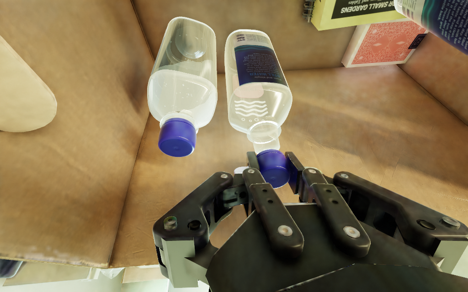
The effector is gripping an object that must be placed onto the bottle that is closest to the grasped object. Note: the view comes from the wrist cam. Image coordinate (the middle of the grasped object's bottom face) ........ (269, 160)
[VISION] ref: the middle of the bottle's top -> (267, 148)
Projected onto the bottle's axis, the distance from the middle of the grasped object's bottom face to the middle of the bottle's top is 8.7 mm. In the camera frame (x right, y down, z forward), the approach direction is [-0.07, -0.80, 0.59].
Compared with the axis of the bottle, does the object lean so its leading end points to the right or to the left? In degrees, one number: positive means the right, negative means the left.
0
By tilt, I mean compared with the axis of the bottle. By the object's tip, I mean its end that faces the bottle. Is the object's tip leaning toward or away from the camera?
It's leaning away from the camera.
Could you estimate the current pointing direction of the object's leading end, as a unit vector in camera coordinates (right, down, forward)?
[0.00, -0.64, 0.77]
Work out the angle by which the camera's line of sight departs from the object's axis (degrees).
45
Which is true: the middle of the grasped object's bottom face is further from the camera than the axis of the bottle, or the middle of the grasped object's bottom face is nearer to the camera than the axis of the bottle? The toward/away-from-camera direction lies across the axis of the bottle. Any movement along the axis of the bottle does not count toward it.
further
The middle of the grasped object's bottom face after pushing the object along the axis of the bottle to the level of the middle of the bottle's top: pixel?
(267, 152)
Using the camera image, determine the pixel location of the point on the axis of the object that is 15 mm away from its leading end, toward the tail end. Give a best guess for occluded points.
(271, 172)
